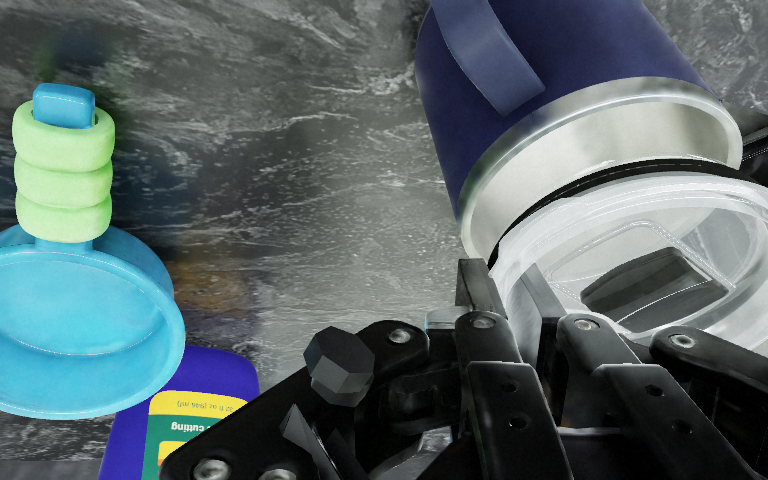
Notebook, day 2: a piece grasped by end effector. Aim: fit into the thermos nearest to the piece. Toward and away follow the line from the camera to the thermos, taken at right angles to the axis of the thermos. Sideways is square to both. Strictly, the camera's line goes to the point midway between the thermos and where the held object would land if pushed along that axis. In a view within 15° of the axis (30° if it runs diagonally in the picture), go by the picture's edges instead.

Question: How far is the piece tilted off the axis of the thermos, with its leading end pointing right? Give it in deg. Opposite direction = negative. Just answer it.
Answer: 3
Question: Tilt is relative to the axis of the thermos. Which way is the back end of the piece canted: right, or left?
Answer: It's canted left.
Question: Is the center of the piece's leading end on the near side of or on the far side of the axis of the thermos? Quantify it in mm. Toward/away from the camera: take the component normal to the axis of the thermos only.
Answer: 0 mm
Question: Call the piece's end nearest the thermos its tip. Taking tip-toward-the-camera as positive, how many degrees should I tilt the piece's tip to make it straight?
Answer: 10 degrees
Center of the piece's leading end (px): [619, 254]
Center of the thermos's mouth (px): [597, 208]
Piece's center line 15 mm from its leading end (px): [633, 292]
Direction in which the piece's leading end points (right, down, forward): [0.00, -0.71, 0.71]
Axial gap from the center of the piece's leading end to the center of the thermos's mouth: 18 mm
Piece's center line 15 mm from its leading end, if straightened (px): [639, 295]
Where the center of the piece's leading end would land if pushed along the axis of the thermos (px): [596, 209]
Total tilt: 10°
